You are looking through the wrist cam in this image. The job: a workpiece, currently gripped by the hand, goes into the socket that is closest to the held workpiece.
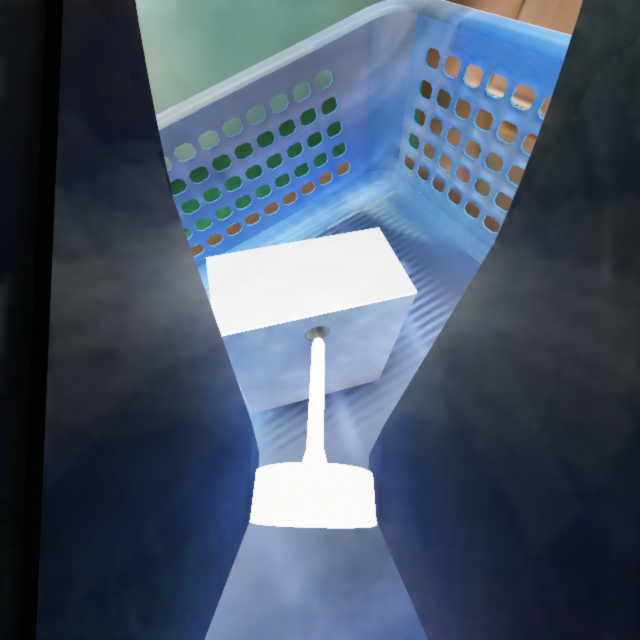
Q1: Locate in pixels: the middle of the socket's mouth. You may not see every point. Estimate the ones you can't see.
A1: (317, 333)
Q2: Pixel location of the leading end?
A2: (318, 340)
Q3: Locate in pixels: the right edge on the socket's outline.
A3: (328, 329)
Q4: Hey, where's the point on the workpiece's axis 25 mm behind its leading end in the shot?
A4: (316, 406)
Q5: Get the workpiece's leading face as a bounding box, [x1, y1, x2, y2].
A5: [312, 336, 324, 343]
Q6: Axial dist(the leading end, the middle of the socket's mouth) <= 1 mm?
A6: Yes
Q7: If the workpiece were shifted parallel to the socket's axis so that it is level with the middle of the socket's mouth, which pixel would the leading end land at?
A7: (317, 338)
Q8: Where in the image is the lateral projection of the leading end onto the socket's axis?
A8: (317, 335)
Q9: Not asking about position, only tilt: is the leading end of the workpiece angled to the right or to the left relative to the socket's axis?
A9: Right
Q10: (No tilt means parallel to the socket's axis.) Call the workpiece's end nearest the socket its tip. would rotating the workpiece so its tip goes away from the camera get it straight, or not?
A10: no
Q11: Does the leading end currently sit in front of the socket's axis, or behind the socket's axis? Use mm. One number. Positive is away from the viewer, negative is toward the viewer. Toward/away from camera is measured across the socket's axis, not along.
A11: 3.5
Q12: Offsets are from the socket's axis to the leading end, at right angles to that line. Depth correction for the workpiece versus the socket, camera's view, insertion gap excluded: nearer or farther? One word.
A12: nearer
